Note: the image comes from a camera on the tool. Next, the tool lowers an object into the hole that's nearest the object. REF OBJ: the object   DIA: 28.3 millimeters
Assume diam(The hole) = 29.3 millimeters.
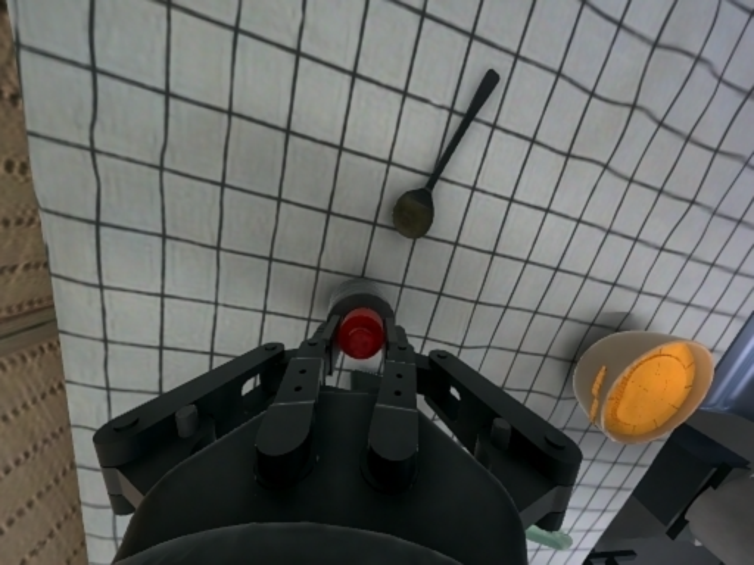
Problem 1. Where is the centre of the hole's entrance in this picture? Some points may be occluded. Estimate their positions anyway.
(361, 326)
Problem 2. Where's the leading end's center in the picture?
(362, 327)
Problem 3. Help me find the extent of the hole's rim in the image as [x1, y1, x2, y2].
[341, 307, 381, 343]
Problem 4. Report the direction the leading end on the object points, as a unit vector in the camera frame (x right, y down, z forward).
[0.00, -0.09, 1.00]
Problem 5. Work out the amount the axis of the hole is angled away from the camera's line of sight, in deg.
27°
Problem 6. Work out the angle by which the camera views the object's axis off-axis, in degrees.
17°
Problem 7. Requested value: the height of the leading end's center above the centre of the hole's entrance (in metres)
0.0076 m
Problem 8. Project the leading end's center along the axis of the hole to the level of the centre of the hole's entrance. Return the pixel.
(362, 322)
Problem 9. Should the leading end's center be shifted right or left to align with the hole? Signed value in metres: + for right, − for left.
-0.0008
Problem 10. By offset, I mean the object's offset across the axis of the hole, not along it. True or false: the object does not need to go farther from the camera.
False
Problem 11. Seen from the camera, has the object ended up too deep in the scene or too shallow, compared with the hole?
Too shallow
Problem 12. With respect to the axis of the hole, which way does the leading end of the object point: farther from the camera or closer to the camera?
Farther
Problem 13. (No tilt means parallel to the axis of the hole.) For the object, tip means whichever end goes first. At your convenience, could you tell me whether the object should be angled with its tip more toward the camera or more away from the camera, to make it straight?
Toward
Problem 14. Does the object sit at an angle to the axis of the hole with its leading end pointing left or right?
Right
